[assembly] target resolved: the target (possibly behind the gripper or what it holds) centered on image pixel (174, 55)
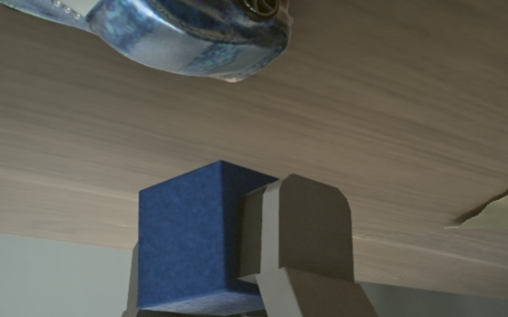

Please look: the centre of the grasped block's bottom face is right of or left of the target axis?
Right
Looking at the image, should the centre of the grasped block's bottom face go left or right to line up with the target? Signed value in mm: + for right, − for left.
-10.2
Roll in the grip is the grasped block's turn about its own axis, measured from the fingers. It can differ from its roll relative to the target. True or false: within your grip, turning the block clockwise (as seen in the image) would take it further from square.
True
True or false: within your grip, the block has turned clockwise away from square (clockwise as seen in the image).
True
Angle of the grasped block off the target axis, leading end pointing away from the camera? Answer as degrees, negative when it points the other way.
-1
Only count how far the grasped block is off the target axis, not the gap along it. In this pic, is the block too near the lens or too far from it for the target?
Too near
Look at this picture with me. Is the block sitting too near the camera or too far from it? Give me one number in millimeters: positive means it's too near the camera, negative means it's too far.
+3.5 mm
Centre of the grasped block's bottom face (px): [220, 187]
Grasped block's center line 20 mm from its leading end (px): [223, 281]
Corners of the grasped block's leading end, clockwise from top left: [137, 190], [220, 158], [302, 184], [219, 210]
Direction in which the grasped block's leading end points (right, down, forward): [-0.05, -0.93, 0.35]
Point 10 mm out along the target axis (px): [173, 93]
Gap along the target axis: 34.3 mm
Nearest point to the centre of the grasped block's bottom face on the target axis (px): [172, 193]
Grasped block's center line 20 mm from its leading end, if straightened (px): [222, 281]
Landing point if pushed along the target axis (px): [217, 48]
